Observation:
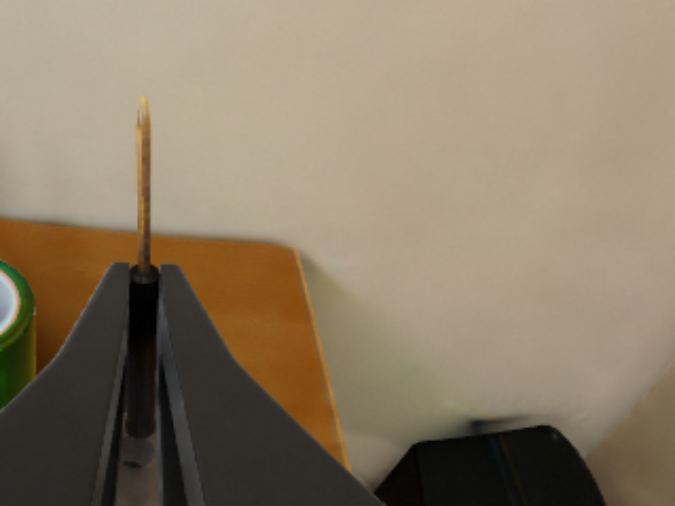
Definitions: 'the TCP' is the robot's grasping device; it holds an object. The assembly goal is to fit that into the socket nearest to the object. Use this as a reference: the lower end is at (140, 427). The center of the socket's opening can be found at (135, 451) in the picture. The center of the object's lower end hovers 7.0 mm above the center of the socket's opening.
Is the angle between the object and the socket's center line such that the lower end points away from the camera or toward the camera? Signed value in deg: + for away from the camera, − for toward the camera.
-4

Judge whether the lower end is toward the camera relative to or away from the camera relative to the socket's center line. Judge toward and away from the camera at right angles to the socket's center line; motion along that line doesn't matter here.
away

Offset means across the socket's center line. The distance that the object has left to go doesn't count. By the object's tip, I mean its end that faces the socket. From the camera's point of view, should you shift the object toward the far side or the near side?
The near side

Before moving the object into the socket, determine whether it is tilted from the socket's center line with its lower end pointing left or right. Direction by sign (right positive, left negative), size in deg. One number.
6

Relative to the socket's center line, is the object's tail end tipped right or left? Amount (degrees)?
left, 6 degrees

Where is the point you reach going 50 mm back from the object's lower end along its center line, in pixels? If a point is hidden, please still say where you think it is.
(143, 254)

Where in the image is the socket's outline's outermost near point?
(131, 468)

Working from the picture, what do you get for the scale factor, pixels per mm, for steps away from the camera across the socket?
3.7

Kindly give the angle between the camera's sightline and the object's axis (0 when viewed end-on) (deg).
35 degrees

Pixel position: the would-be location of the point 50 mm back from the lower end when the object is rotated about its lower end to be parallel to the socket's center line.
(170, 271)

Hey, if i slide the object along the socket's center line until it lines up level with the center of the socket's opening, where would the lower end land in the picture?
(137, 442)
